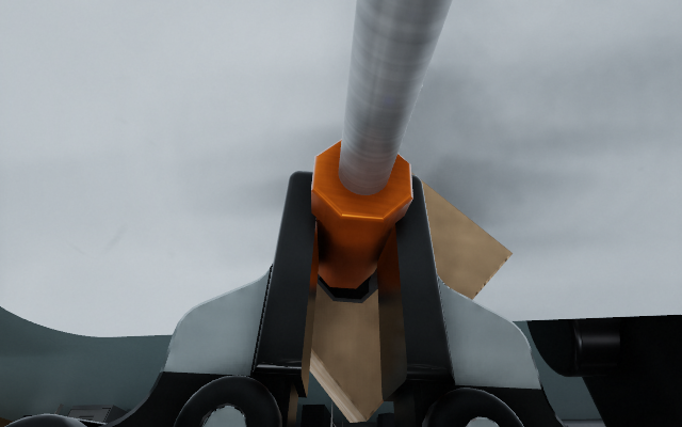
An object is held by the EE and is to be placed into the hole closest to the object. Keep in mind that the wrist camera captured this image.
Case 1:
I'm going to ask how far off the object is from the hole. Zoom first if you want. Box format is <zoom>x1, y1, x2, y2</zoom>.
<zoom>190, 0, 560, 370</zoom>
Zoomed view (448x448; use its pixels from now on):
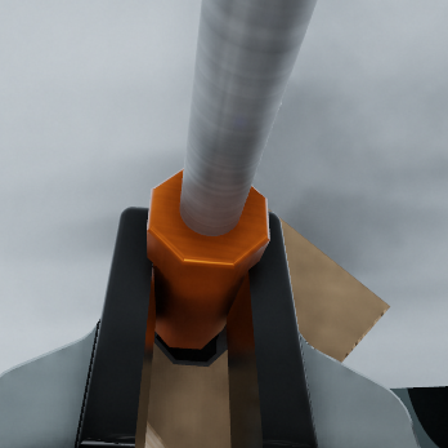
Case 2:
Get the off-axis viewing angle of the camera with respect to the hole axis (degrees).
24°
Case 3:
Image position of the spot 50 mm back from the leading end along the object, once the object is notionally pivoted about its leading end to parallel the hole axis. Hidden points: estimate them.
(228, 124)
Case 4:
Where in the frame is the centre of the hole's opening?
(192, 326)
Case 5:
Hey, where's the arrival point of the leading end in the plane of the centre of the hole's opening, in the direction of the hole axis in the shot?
(182, 331)
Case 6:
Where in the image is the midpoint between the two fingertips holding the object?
(195, 245)
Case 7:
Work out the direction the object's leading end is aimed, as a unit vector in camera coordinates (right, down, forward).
[-0.07, 0.46, 0.88]
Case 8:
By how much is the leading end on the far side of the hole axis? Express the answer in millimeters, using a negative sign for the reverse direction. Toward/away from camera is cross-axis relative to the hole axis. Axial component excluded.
-2
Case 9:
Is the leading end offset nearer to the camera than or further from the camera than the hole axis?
nearer
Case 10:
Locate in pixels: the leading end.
(186, 313)
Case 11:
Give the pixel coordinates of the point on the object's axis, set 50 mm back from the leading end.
(222, 156)
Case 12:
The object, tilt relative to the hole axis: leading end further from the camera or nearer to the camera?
further
